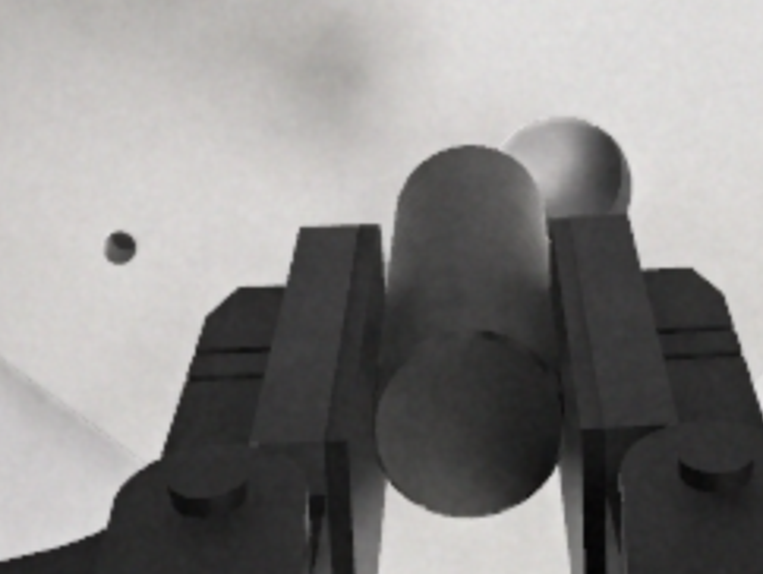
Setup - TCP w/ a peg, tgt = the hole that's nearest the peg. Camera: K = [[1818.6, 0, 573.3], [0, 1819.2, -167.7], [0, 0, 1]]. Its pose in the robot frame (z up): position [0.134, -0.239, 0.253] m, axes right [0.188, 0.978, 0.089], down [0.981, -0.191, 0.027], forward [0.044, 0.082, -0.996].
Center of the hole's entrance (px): [559, 188]
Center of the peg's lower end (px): [470, 215]
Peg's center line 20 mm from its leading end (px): [469, 287]
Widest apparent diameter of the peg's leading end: 149 px
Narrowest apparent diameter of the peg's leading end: 142 px
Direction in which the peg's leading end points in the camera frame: [-0.06, -0.13, 0.99]

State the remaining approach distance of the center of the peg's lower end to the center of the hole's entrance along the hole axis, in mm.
Hard to tell when looking along the axis: probably 8 to 31 mm. A look from the side would settle it.
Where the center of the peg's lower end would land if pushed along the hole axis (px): [464, 171]

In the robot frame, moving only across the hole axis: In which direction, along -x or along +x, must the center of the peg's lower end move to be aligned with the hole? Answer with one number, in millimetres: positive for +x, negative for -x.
4.2

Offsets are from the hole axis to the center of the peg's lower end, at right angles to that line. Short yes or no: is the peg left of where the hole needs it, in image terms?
Yes

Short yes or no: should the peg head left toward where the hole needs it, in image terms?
No

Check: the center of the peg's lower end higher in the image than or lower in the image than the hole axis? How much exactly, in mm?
2.2 mm higher

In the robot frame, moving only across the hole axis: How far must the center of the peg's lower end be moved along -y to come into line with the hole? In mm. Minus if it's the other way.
-10.6

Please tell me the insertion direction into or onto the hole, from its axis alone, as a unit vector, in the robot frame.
[0.00, 0.00, -1.00]

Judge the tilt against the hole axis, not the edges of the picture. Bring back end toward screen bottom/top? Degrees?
Toward screen top, 6°

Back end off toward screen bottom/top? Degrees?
Toward screen bottom, 6°

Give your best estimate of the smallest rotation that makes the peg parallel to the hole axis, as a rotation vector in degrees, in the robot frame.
[-3, -5, 0]

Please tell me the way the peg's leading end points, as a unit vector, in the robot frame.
[-0.09, 0.05, -0.99]
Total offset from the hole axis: 11.4 mm
